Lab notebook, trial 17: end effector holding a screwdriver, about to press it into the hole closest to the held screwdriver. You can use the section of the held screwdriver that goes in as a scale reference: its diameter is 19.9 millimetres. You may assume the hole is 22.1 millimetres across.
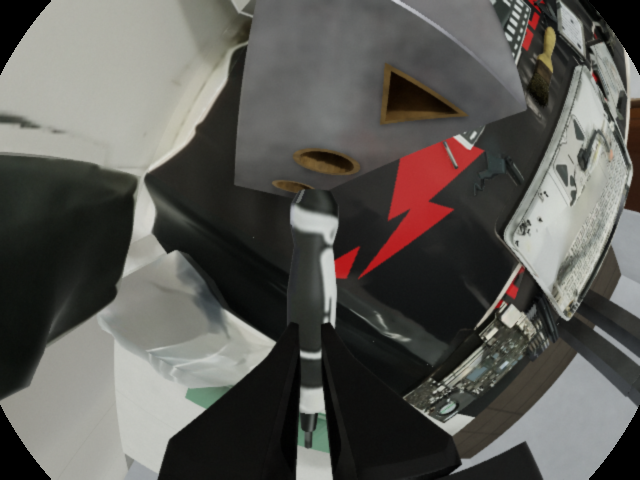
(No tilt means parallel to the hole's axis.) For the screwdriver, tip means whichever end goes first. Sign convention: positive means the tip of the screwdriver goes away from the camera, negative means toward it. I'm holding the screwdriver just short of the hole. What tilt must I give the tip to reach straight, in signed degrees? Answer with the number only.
4
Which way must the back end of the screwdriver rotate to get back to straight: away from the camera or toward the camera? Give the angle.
Toward the camera, 4°
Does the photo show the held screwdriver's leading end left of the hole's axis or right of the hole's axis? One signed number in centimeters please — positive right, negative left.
-0.22
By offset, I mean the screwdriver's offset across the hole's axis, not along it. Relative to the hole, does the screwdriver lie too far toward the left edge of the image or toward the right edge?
It lies too far toward the left edge.
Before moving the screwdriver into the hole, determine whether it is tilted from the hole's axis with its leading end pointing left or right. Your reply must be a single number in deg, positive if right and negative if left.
-9
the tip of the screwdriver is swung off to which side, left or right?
left
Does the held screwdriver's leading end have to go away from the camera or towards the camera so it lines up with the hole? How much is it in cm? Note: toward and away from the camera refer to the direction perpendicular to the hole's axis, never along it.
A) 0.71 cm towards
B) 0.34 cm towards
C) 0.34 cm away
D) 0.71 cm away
A
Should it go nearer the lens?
Yes
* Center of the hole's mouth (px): [326, 163]
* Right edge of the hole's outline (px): [353, 168]
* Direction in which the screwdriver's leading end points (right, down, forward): [0.03, -1.00, -0.03]
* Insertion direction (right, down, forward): [0.18, -0.98, 0.05]
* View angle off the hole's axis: 69°
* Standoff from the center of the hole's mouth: 1.09 cm
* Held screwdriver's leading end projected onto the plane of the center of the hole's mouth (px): [319, 167]
